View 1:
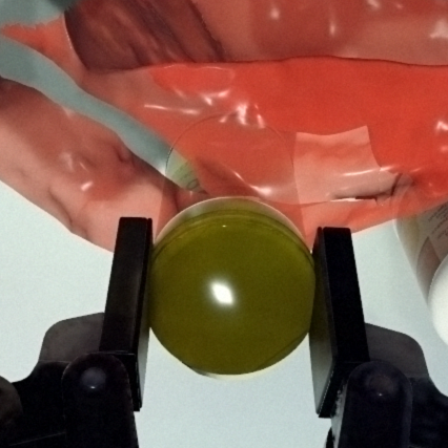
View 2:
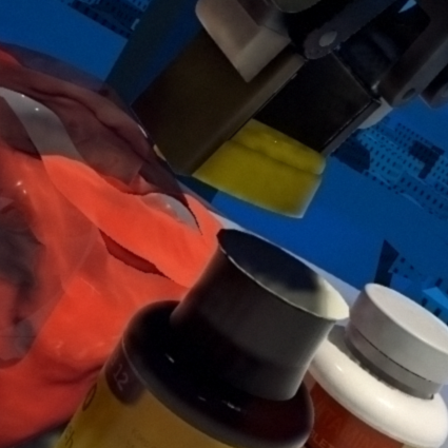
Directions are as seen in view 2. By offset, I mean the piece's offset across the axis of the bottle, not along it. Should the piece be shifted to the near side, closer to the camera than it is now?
Yes

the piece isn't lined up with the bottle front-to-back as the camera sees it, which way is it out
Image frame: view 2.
back, away from the camera

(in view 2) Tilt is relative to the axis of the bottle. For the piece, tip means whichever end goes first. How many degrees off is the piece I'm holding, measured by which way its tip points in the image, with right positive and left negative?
7°

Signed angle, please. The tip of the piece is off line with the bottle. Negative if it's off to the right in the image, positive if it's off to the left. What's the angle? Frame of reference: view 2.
-7°

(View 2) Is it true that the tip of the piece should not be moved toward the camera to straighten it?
Yes

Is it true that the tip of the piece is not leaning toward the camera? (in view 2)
No

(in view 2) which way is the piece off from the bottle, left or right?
left

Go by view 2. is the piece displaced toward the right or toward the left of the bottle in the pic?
toward the left

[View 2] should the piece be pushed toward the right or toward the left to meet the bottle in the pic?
toward the right
